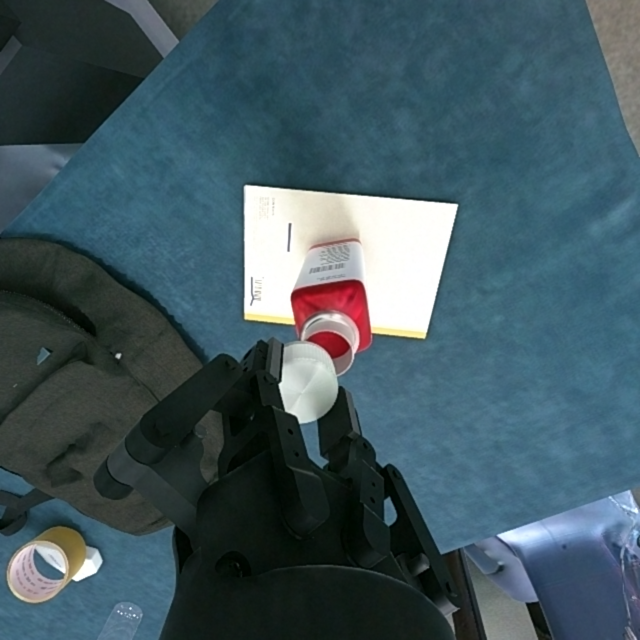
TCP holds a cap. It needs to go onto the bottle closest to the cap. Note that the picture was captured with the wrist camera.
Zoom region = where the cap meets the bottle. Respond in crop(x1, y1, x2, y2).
crop(230, 290, 420, 480)
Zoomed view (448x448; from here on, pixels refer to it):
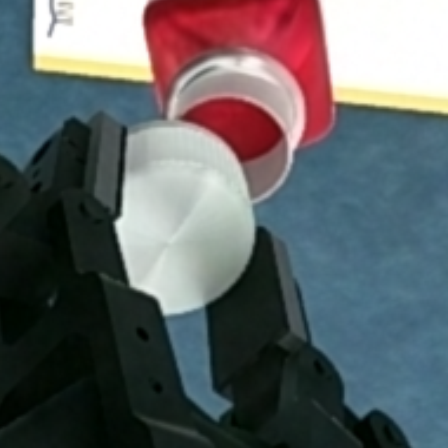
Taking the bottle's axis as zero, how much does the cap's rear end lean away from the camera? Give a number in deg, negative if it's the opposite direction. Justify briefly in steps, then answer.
Leading end at (162, 197)
10 mm back along its center line: (165, 218)
If it were straight, that would be at (156, 221)
The difference has a component of 3.7 px toward the camera
At about 3.56 px/mm, that's 3.7 / 3.56 = 1.0 mm
Its rear end leans asin(1.0 / 10) = 6° that way, so its leading end points away from the camera
Answer: -6
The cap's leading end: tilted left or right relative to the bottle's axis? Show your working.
Leading end at (162, 197)
10 mm back along its center line: (165, 218)
If it were straight, that would be at (156, 221)
The difference has a component of 8.8 px right
At about 4.33 px/mm, that's 8.8 / 4.33 = 2.0 mm
Its rear end leans asin(2.0 / 10) = 12° that way, so its leading end points left
Answer: left
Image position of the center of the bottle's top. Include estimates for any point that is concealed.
(227, 152)
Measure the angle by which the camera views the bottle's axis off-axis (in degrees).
31 deg
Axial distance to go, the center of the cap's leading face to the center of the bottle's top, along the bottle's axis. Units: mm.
24.6 mm
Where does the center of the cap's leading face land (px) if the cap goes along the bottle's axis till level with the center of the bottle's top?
(174, 145)
